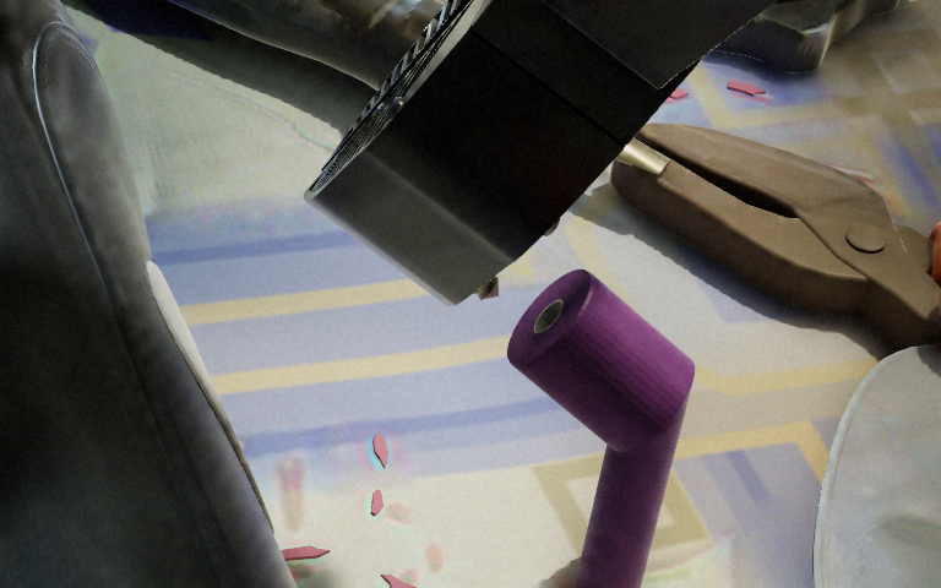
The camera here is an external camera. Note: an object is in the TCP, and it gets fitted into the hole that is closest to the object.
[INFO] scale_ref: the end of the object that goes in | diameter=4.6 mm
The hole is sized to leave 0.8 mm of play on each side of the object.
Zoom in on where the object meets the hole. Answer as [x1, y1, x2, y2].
[470, 250, 600, 380]
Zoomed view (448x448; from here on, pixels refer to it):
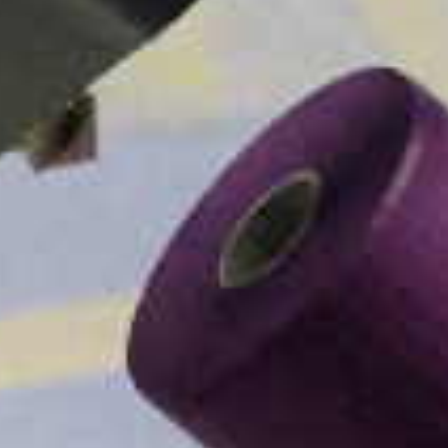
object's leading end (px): (97, 159)
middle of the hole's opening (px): (269, 229)
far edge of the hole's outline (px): (250, 214)
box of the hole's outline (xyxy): [223, 177, 315, 282]
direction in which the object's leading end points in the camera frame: [0.78, 0.59, 0.22]
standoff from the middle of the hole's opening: 8.1 mm
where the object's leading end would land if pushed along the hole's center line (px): (224, 266)
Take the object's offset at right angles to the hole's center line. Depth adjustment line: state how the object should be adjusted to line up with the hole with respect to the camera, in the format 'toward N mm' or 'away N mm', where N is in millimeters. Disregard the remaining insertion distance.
toward 1.4 mm
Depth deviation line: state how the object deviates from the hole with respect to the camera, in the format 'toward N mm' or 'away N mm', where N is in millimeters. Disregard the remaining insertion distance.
away 1.4 mm
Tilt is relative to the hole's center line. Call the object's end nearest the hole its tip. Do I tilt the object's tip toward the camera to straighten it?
No.
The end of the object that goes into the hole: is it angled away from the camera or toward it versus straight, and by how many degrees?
Toward the camera, 7°
